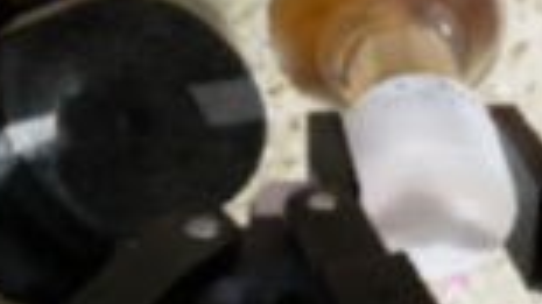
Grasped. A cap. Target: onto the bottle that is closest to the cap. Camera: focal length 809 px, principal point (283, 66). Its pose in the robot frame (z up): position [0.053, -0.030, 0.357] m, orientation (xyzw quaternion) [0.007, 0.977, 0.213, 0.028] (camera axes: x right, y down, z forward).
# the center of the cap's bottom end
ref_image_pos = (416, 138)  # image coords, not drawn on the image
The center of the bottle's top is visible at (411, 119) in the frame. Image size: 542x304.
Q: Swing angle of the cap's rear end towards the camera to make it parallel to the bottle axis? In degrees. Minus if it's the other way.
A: +5

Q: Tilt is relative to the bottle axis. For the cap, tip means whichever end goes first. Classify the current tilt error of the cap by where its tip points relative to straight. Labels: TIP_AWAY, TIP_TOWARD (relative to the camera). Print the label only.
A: TIP_TOWARD
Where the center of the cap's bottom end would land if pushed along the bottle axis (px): (412, 121)

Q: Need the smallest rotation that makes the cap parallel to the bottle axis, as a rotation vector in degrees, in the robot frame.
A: [5, 1, 0]

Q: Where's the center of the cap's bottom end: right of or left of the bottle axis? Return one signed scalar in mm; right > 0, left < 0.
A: 0
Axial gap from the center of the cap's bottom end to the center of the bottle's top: 7 mm
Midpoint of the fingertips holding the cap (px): (406, 149)

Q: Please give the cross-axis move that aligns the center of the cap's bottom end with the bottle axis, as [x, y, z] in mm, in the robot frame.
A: [0.2, -0.3, 0.0]
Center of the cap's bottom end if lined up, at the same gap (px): (415, 137)
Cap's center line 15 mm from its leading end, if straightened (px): (423, 178)
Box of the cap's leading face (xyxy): [341, 73, 492, 198]
